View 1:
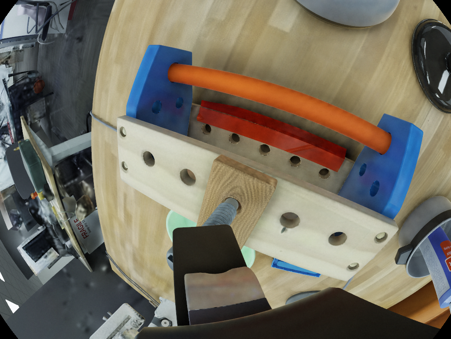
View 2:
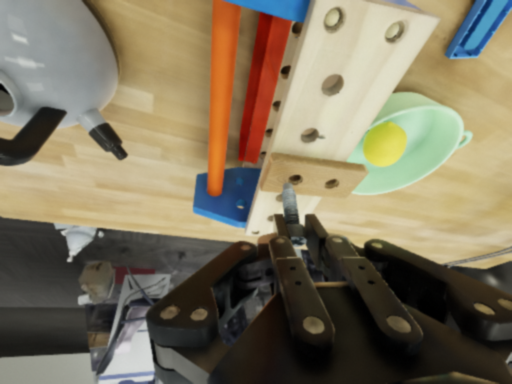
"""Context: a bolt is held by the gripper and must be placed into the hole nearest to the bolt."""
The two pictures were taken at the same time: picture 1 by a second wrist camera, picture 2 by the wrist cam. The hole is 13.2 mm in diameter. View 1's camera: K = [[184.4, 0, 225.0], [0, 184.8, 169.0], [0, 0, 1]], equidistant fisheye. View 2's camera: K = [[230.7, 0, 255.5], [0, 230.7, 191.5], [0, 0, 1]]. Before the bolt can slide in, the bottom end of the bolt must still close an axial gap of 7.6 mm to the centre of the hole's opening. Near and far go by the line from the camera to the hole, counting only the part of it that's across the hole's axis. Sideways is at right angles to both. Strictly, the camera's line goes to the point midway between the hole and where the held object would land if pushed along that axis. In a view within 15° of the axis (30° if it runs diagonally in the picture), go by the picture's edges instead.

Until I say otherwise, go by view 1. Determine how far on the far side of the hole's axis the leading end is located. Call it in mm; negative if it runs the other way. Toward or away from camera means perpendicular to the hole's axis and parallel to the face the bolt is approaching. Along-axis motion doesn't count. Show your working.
View 1: leading end at (232, 203), hole at (231, 206)
View 2: leading end at (287, 185), hole at (295, 180)
Let g be the gap along the axis, d the offset away from view 1's camera, and s the offset to the right in view 1
s ≈ -0.6 mm
In view 1 it looks -1.5 mm out along the axis: 0.66 g + 0.75 d = -1.5
In view 2 it looks -7.2 mm across the axis (right is positive): 0.79 d + 0.61 s = -7.2
Solving: g = 7.6 mm, d = -8.7 mm
So: -8.7
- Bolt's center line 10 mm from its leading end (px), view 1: (225, 212)
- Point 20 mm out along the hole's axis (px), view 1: (219, 225)
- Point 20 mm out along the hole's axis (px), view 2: (299, 198)
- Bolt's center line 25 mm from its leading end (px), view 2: (290, 210)
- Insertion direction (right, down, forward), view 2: [-0.07, -0.79, 0.61]
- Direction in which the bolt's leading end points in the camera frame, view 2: [-0.01, -0.79, 0.62]
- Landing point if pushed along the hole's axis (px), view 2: (286, 178)
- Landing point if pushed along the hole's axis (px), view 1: (236, 196)
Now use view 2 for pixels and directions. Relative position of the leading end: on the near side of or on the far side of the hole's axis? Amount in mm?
4.7 mm to the near side
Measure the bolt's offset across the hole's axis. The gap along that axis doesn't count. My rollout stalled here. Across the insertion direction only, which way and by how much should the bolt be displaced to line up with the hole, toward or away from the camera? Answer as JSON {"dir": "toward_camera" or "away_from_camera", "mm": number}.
{"dir": "away_from_camera", "mm": 4.7}
